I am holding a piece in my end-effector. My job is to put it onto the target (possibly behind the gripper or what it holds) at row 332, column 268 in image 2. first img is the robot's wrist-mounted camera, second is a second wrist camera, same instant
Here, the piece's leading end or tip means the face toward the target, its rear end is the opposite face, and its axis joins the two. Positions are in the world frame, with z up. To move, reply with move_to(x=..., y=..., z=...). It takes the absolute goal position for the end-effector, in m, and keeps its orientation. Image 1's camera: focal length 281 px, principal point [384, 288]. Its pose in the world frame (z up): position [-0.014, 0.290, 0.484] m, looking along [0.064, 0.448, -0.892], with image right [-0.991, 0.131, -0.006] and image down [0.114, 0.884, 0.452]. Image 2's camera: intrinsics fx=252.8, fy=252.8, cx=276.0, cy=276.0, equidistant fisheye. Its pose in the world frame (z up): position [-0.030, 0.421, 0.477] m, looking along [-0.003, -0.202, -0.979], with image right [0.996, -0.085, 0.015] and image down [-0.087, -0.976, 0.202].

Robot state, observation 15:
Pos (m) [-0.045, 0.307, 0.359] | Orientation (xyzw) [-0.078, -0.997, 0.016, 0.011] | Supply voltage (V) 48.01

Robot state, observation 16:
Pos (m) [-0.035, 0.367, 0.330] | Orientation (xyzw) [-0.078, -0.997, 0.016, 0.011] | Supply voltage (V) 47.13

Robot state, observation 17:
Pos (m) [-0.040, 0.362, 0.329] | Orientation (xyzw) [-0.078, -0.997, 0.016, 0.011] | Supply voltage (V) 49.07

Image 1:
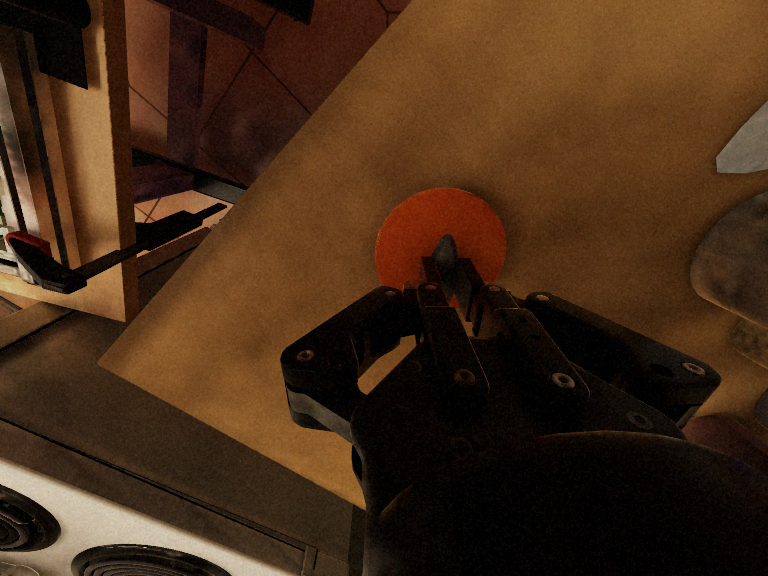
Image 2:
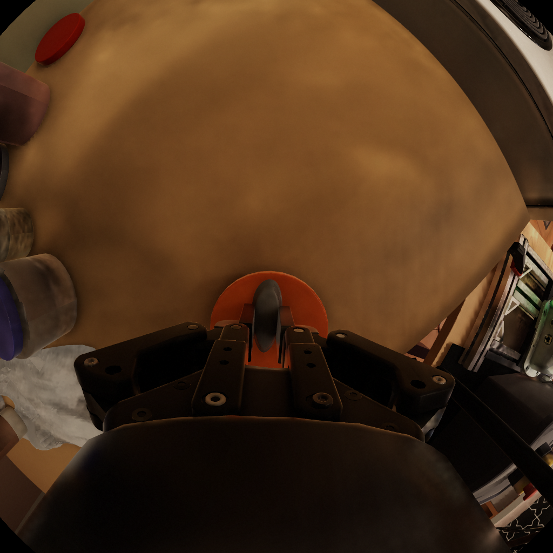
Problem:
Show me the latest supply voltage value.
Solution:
49.07 V
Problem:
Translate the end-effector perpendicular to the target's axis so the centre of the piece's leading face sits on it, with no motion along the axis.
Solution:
move_to(x=-0.039, y=0.352, z=0.329)
